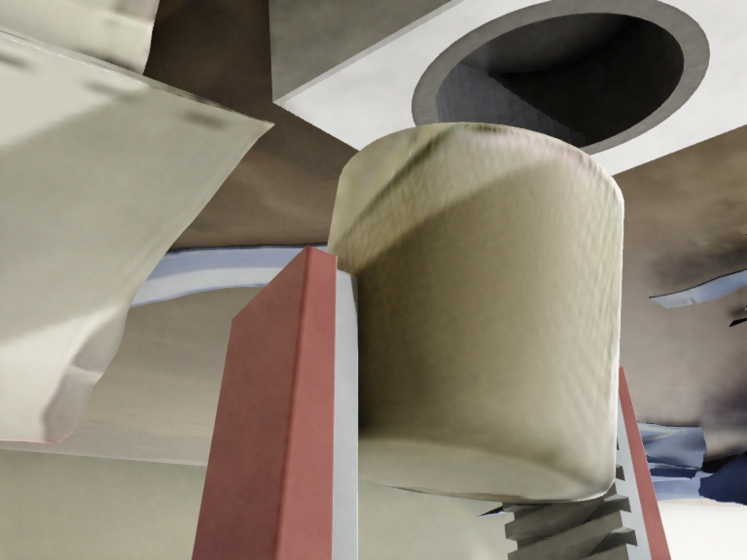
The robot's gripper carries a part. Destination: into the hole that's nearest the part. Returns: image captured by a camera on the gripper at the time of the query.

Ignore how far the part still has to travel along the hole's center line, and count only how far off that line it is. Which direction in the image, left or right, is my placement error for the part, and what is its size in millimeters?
Left, 13.4 mm

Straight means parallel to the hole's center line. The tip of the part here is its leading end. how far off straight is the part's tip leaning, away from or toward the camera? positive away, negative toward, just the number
+4°

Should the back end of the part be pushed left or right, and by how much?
Right, 12°

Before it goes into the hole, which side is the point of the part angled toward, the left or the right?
It's angled toward the right.

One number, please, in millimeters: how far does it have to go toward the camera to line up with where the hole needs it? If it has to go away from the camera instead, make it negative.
-14.9 mm
